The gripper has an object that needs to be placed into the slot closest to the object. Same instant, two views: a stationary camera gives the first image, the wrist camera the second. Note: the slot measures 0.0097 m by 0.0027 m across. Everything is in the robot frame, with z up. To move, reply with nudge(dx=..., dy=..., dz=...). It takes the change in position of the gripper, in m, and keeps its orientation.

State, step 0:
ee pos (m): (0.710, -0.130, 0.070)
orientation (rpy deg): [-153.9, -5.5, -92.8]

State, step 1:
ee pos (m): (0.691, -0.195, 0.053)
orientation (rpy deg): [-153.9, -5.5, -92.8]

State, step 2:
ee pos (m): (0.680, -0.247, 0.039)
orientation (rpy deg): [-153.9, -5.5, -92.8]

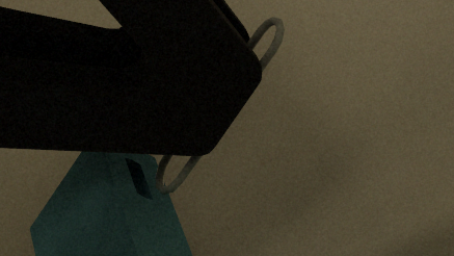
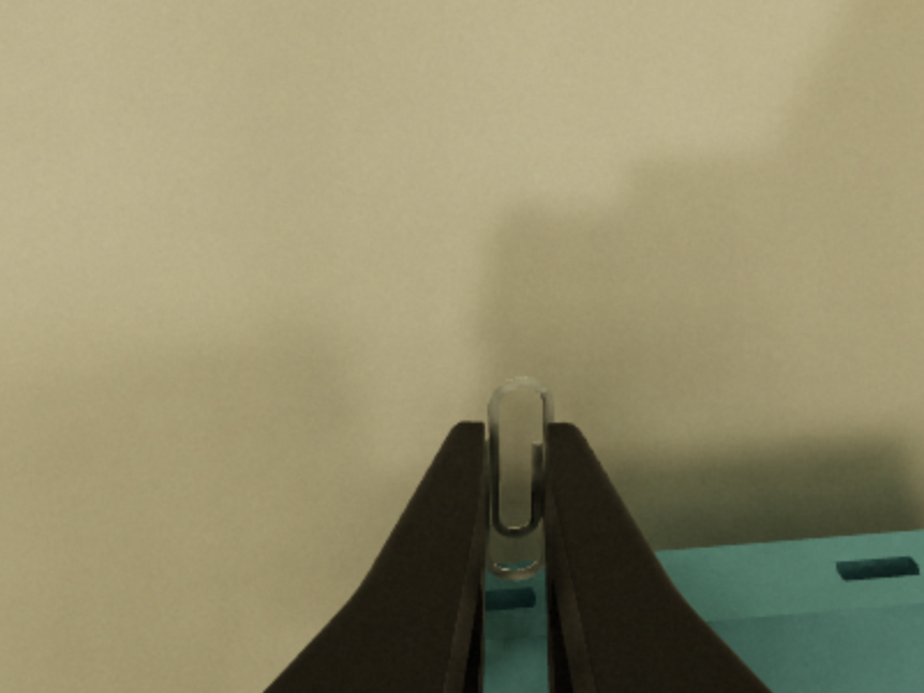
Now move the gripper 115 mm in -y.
nudge(dx=0.000, dy=-0.115, dz=0.000)
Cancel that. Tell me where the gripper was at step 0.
(0.710, -0.130, 0.070)
